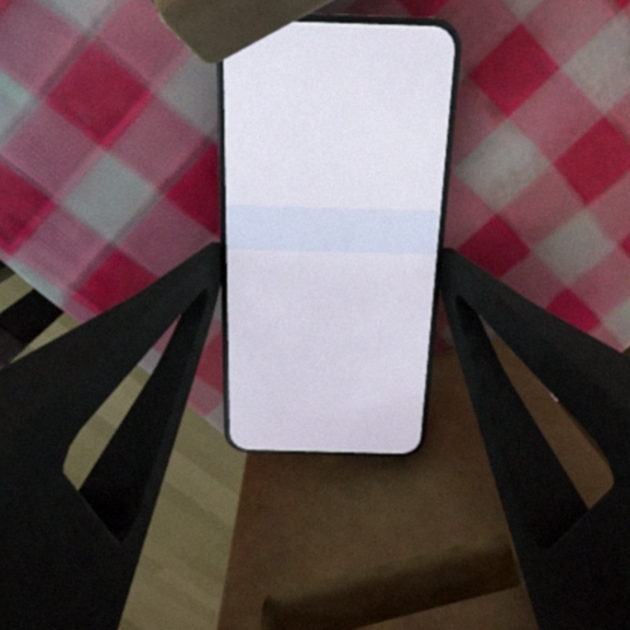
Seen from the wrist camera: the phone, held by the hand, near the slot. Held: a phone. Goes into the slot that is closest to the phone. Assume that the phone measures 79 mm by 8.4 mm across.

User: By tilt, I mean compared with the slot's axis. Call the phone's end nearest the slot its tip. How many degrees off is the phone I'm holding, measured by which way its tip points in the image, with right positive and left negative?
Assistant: -16°

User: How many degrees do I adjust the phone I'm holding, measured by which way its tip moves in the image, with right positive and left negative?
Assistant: 16°

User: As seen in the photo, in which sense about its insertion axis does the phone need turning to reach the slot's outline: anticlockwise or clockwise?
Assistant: anticlockwise

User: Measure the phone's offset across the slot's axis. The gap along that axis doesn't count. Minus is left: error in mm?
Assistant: -7.2 mm

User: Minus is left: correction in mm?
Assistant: 7.2 mm

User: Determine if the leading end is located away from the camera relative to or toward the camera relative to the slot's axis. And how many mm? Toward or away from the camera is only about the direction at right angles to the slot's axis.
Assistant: 35.5 mm away

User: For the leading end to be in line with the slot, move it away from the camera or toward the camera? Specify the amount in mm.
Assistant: 35.5 mm toward

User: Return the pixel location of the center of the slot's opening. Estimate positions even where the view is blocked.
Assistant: (391, 589)

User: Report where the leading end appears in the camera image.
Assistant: (324, 445)

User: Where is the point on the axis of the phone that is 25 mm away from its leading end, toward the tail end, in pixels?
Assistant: (326, 391)

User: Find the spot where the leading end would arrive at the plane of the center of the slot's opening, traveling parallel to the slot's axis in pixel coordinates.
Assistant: (330, 465)

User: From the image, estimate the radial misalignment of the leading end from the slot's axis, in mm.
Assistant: 36.2
